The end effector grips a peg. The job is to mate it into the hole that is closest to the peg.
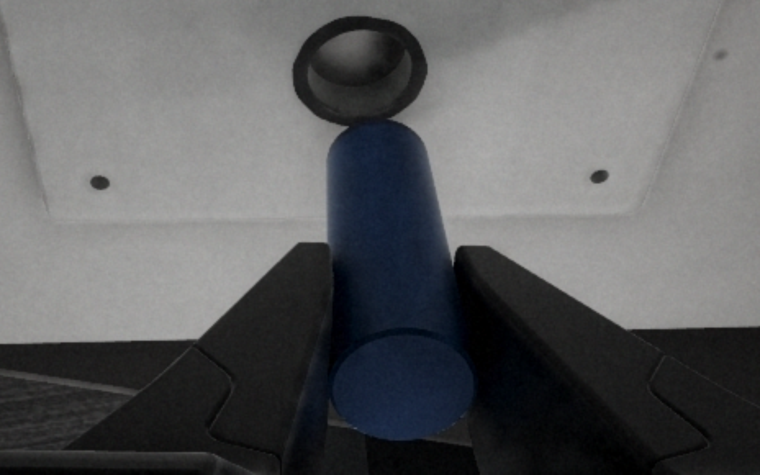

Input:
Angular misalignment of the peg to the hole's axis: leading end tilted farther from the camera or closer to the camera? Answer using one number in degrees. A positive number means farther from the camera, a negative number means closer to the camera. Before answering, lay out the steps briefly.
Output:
Leading end at (377, 163)
50 mm back along its center line: (403, 388)
If it were straight, that would be at (423, 455)
The difference has a component of 57.5 px closer to the camera
At about 4.91 px/mm, that's 57.5 / 4.91 = 11.7 mm
Its back end leans asin(11.7 / 50) = 14° that way, so its leading end points farther from the camera
=> 14
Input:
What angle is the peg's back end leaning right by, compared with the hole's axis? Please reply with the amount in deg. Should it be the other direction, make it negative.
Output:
-1
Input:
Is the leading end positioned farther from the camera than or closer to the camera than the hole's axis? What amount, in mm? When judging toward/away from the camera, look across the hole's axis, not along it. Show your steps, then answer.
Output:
Leading end at (377, 163), hole at (360, 74)
Gap along the axis ≈ 13.0 mm
Pushed straight in, it lands at (369, 111)
Its miss has a component of 37.9 px farther from the camera
Scale that way ≈ 4.78 px/mm
Offset = 37.9 / 4.78 = 7.9 mm
=> Farther, 7.9 mm
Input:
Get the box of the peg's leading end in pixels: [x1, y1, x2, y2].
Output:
[326, 117, 428, 206]
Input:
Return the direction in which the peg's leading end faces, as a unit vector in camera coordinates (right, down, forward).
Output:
[0.01, -0.47, 0.89]
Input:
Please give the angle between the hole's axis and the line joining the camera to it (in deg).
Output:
37°
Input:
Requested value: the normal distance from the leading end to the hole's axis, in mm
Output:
7.9 mm
